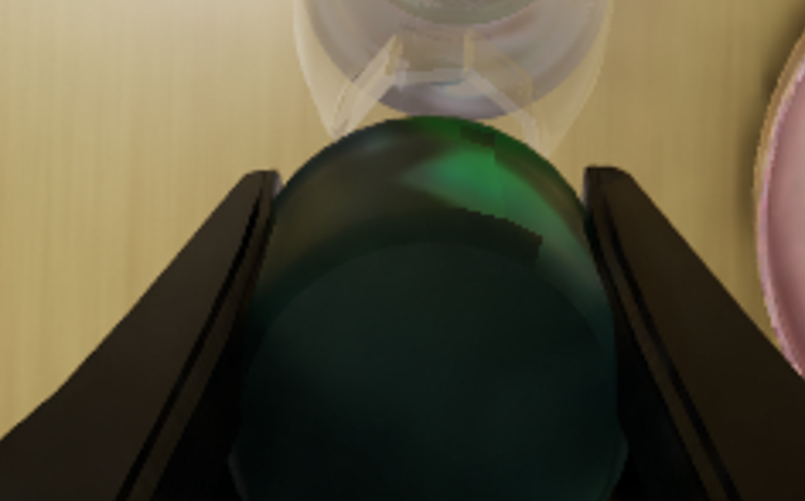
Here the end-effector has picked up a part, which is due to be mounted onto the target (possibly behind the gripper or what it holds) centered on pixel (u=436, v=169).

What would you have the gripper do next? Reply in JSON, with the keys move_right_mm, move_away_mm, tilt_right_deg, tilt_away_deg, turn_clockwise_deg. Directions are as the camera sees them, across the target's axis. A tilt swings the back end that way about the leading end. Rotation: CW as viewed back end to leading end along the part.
{"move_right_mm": -0.1, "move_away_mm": 0.1, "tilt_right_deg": -4, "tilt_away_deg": 2, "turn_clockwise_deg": 0}
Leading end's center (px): [426, 290]
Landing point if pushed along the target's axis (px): [437, 168]
